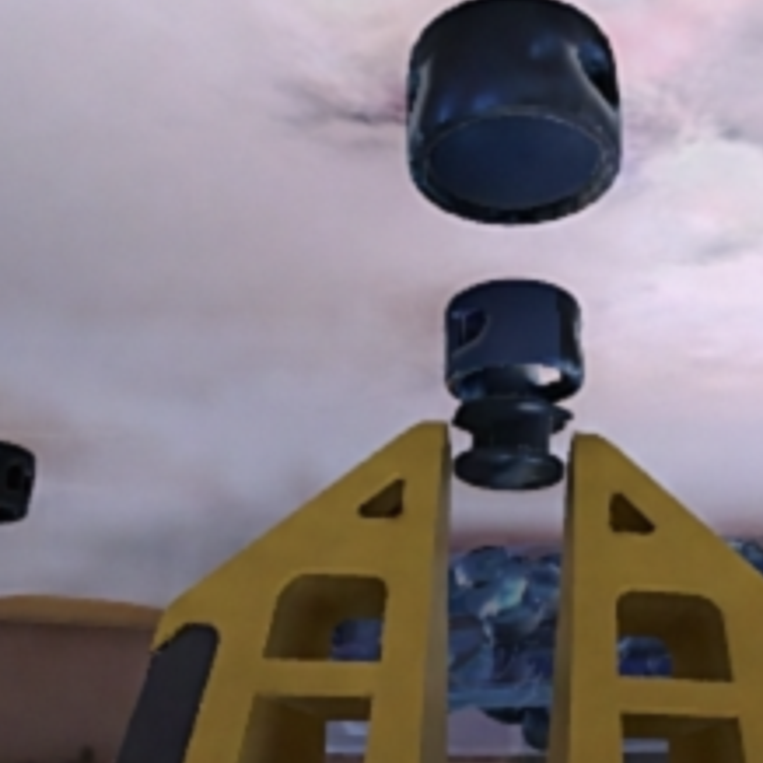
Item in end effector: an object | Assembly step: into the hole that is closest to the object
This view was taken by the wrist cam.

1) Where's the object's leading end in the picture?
(511, 414)
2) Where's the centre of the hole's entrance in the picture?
(514, 387)
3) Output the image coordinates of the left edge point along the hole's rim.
(457, 389)
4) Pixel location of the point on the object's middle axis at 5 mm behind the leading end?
(509, 454)
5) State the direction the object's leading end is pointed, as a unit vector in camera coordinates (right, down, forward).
[0.04, -0.92, 0.39]
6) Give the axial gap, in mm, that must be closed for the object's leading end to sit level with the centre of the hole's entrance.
2.2 mm
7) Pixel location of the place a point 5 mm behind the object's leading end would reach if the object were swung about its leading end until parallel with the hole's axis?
(512, 454)
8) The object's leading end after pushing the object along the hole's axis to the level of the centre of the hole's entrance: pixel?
(510, 397)
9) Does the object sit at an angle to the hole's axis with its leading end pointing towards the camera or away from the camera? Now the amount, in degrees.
0 degrees
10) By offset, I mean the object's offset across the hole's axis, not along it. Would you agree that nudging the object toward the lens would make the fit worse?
No
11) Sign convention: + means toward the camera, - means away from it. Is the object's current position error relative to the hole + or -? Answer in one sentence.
The error is -.
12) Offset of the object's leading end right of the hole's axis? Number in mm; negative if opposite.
-0.5
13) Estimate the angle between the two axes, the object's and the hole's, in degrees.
4 degrees
